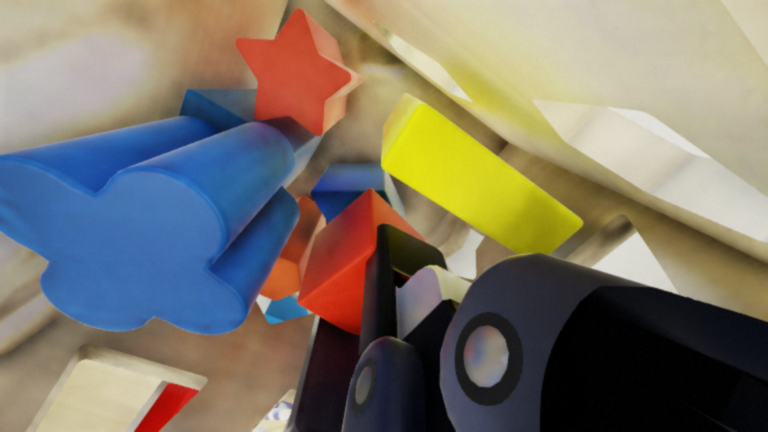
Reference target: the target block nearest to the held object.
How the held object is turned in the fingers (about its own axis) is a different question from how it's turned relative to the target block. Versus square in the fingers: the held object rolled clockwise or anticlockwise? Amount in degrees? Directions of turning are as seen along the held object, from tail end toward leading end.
Clockwise, 14°

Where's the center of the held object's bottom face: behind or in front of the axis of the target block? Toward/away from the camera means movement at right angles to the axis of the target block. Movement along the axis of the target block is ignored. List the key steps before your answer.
Leading end at x=370, y=236, target block at x=364, y=221
Gap along the axis ≈ 13.3 mm
Pushed straight on, it lands at x=371, y=220
Its miss has a component of 2.7 px toward the viewer
Scale that way ≈ 2.04 px/mm
Offset = 2.7 / 2.04 = 1.3 mm
Final answer: In front
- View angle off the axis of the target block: 29°
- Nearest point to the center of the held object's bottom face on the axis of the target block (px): x=362, y=238
